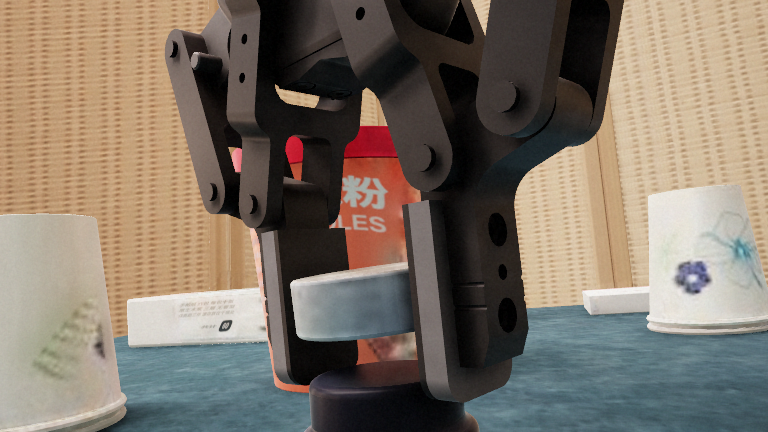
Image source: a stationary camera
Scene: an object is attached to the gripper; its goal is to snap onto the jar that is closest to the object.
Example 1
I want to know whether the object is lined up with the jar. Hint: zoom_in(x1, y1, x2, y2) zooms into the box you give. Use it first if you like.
zoom_in(220, 152, 500, 432)
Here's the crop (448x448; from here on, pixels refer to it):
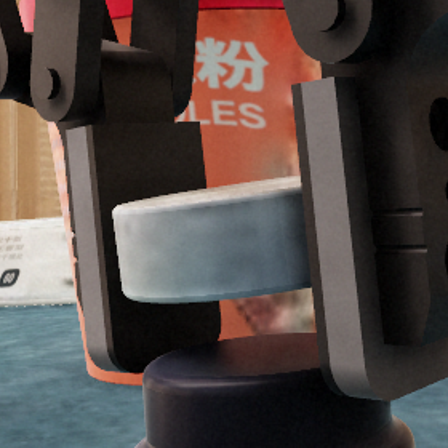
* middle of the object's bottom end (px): (264, 273)
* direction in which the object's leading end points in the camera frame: [0.14, 0.99, -0.05]
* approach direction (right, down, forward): [0.08, 0.99, -0.09]
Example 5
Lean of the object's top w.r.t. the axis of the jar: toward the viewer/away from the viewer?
toward
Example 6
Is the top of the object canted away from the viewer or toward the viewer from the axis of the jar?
toward
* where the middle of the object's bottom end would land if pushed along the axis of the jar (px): (271, 352)
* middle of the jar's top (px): (263, 352)
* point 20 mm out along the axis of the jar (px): (251, 211)
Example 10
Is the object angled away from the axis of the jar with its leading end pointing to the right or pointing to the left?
right
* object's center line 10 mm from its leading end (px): (255, 203)
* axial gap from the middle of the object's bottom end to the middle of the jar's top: 11 mm
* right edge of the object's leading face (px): (404, 253)
